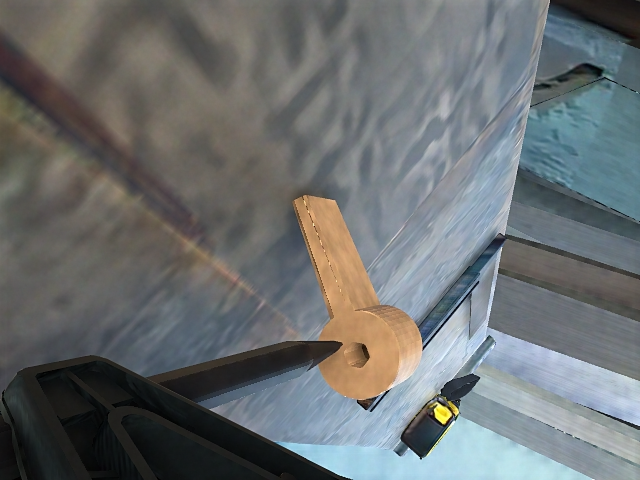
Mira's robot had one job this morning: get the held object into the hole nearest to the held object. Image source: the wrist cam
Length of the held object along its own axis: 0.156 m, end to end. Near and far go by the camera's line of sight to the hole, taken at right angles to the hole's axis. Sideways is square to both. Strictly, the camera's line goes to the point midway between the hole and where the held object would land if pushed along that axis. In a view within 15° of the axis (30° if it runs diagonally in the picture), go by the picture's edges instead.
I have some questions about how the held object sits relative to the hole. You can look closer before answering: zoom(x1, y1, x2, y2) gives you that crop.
zoom(250, 280, 380, 410)
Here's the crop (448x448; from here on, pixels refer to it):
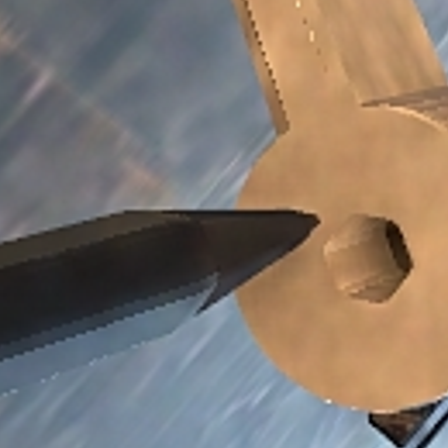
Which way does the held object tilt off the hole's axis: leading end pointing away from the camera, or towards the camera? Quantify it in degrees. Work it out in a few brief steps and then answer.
Leading end at (313, 221)
30 mm back along its center line: (80, 292)
If it were straight, that would be at (112, 284)
The difference has a component of 32.8 px away from the camera
At about 16.53 px/mm, that's 32.8 / 16.53 = 2.0 mm
Its tail end leans asin(2.0 / 30) = 4° that way, so its leading end points towards the camera
Final answer: Towards, 4 degrees
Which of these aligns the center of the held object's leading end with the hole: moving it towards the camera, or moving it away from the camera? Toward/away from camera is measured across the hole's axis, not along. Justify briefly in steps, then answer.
Leading end at (313, 221), hole at (368, 258)
Gap along the axis ≈ 2.4 mm
Pushed straight in, it lands at (326, 216)
Its miss has a component of 25.8 px away from the camera
Scale that way ≈ 14.15 px/mm
Offset = 25.8 / 14.15 = 1.8 mm
Final answer: Towards
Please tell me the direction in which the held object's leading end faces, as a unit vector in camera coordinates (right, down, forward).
[0.45, 0.00, 0.90]
